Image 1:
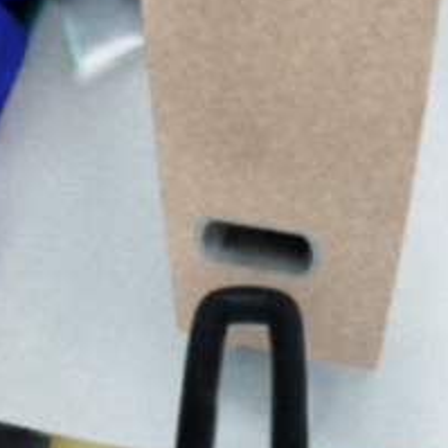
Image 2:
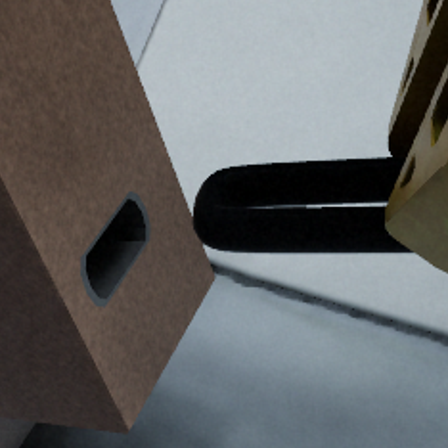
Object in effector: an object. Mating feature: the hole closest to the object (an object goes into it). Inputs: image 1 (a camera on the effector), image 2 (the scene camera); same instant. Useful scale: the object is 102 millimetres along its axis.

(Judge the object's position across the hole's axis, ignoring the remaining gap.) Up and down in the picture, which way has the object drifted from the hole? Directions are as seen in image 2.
Up
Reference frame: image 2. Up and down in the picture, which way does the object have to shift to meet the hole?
Down
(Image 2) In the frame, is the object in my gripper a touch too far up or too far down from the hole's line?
up
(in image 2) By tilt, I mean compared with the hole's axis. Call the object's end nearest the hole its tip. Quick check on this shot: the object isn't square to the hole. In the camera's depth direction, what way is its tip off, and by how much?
Toward the camera, 16°
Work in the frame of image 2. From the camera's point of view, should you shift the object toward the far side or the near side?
The far side
